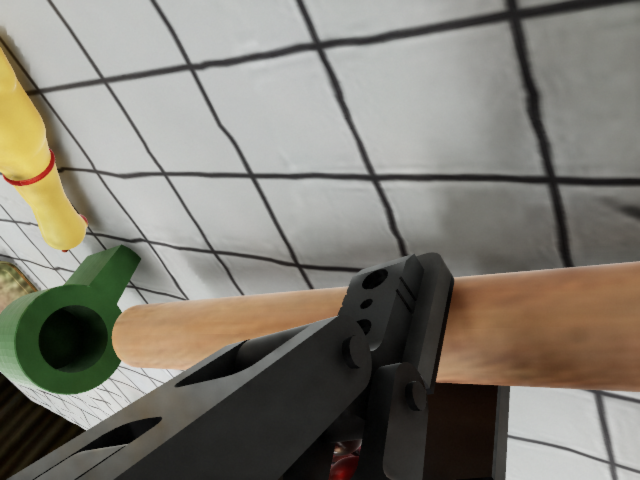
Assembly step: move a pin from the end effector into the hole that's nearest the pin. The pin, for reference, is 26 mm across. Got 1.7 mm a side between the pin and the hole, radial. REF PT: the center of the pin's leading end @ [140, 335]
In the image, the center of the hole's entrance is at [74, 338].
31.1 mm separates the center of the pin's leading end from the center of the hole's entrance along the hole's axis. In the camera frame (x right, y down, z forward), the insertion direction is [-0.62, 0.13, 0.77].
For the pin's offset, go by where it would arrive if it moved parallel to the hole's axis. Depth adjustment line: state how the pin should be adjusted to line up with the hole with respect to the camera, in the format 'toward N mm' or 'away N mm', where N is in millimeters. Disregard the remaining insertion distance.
toward 17 mm
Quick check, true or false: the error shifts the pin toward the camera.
False
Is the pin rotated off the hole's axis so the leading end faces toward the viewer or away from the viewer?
Toward
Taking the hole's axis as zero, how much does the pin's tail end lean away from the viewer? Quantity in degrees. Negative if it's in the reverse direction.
6.6
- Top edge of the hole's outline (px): [76, 305]
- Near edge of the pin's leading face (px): [110, 336]
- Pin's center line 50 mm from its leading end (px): [208, 334]
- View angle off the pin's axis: 28.5°
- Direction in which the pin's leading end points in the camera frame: [-0.71, 0.12, 0.70]
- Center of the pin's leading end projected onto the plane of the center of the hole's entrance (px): [113, 336]
